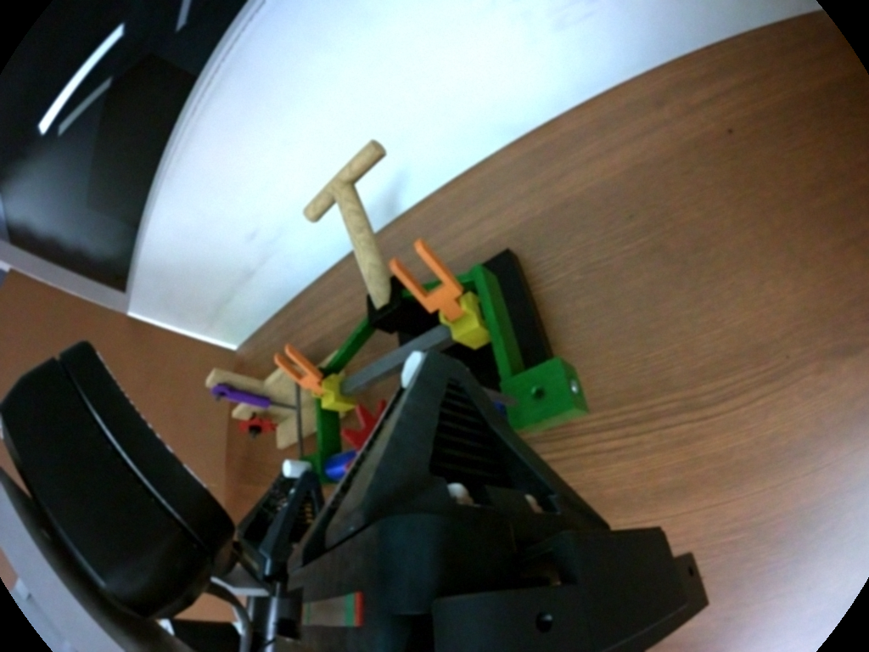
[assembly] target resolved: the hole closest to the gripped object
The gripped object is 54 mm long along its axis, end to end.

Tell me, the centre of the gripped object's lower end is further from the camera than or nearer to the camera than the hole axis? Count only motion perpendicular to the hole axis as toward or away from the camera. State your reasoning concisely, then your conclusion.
Leading end at [517, 403], hole at [538, 393]
Gap along the axis ≈ 22.1 mm
Pushed straight in, it lands at [537, 408]
Its miss has a component of 3.4 px nearer to the camera
Scale that way ≈ 1.79 px/mm
Offset = 3.4 / 1.79 = 1.9 mm
So: nearer
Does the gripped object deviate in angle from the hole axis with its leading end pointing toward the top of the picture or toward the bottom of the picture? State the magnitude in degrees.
0°
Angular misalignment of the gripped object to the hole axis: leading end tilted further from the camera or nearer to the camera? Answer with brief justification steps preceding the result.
If it were straight, the gripped object would be seen about 28° from end-on
It's seen about 48° from end-on
Its rear end leans 48 - 28 = 20° further from the camera, so its leading end points nearer to the camera
So: nearer
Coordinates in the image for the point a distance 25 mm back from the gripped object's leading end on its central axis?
[473, 389]
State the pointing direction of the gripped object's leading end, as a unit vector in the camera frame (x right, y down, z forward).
[0.84, 0.34, 0.42]
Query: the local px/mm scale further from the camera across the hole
1.8
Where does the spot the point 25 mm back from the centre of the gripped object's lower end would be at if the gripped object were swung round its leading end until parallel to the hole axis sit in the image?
[488, 395]
